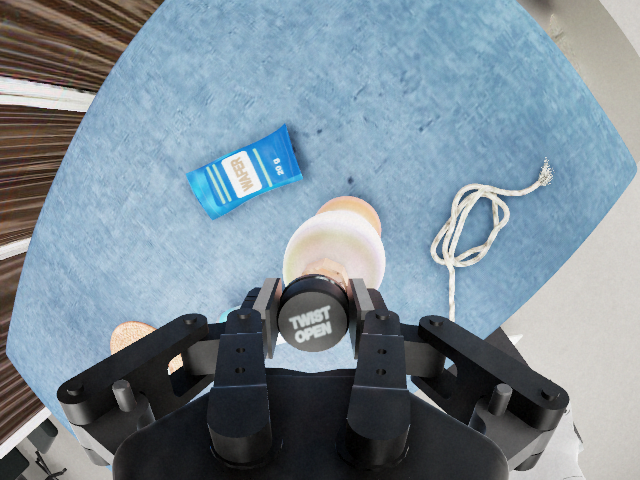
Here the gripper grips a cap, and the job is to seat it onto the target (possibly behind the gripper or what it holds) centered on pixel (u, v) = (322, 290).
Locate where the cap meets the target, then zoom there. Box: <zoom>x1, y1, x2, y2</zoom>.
<zoom>250, 260, 380, 390</zoom>
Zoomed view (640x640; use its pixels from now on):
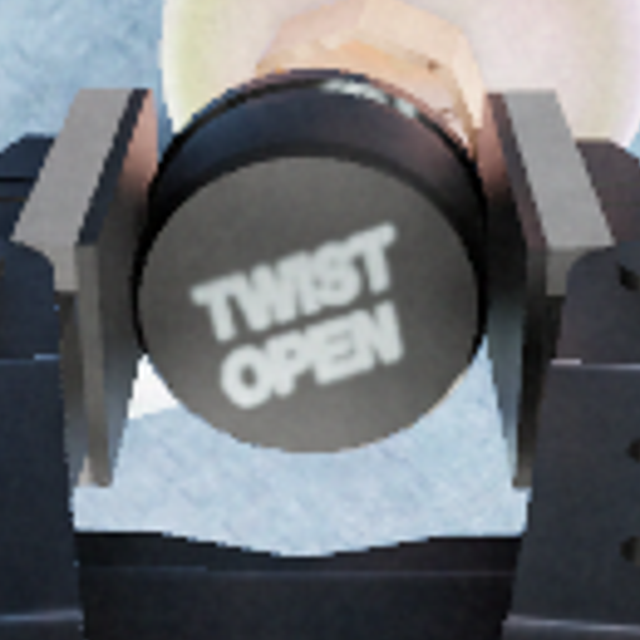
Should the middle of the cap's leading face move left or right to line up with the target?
right
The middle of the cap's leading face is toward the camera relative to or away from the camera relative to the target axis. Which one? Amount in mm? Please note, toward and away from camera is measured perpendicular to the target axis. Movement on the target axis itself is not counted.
2.5 mm away
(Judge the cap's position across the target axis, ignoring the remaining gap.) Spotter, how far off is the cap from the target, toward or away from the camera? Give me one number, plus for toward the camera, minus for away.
-2.5 mm
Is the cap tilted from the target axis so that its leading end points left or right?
left
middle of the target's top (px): (355, 151)
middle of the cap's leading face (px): (317, 229)
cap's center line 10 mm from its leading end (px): (315, 276)
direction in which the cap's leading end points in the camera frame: [0.00, -0.24, 0.97]
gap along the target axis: 15.3 mm
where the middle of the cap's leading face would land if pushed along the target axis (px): (338, 168)
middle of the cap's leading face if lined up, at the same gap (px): (335, 211)
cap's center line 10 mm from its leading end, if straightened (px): (300, 275)
